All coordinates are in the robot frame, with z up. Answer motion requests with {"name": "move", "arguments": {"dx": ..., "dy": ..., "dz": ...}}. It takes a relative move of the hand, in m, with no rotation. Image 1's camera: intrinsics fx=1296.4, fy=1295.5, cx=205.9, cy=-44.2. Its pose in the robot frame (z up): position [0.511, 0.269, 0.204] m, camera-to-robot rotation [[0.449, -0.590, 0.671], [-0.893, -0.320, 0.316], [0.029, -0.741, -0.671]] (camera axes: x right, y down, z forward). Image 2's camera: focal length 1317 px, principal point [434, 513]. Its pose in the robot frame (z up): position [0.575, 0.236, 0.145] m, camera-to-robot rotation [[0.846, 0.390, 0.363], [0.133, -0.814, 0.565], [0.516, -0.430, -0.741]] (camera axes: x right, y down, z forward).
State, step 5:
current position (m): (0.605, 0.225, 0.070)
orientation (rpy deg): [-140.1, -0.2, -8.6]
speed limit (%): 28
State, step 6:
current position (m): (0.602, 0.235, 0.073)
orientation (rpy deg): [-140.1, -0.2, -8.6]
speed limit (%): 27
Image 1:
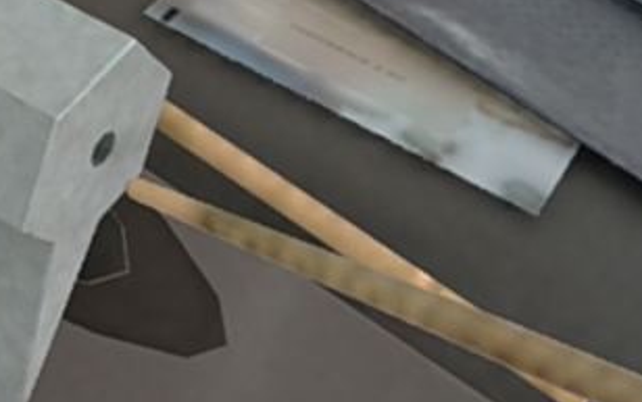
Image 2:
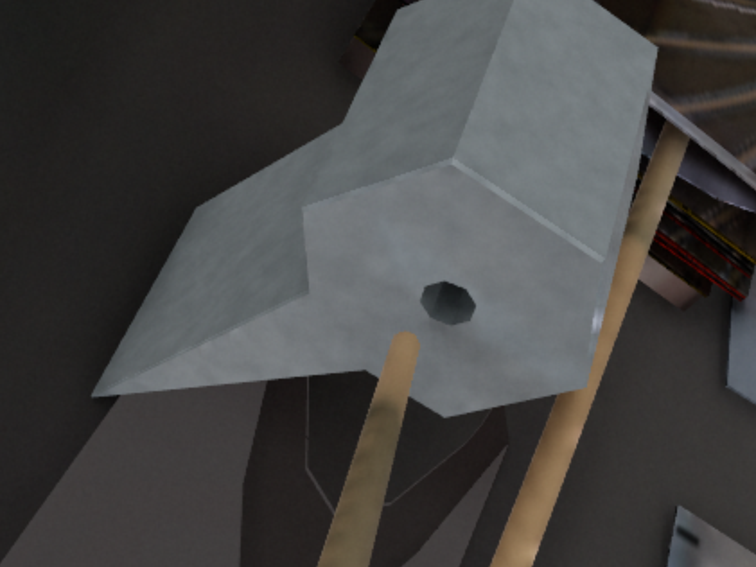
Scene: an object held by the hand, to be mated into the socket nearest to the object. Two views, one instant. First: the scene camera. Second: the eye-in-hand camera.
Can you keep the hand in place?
{"name": "move", "arguments": {"dx": 0.000, "dy": 0.000, "dz": 0.000}}
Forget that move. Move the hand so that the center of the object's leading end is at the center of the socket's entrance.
{"name": "move", "arguments": {"dx": 0.003, "dy": 0.006, "dz": 0.001}}
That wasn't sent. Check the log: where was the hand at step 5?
(0.605, 0.225, 0.070)
